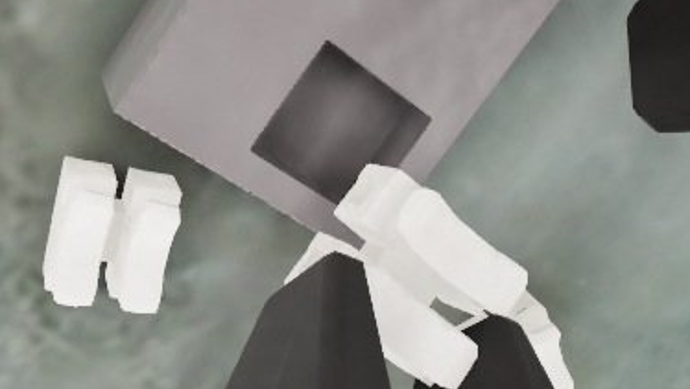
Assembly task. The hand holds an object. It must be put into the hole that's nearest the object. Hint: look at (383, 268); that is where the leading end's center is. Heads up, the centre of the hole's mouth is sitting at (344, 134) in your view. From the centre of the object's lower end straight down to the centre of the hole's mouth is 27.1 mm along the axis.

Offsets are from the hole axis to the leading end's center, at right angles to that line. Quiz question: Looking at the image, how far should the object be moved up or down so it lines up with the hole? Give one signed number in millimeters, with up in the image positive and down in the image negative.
+7.4 mm
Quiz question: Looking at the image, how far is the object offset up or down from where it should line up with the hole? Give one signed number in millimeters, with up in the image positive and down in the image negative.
-7.4 mm
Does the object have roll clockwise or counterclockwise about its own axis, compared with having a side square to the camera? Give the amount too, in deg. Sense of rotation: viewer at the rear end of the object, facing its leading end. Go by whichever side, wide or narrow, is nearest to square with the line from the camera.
14 deg clockwise
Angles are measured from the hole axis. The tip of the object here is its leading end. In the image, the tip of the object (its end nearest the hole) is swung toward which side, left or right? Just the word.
left
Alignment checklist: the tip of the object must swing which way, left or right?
right
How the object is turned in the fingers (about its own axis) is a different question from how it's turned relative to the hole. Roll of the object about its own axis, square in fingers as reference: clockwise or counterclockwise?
Clockwise
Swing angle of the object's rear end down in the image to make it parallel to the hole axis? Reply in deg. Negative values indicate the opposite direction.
15
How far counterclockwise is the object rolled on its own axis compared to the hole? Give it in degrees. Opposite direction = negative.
-6
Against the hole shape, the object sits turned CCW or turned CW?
CW
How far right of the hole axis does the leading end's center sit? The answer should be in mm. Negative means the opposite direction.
-4.6
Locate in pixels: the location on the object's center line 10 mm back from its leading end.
(423, 285)
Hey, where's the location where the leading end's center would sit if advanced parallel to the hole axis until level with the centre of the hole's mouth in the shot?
(314, 186)
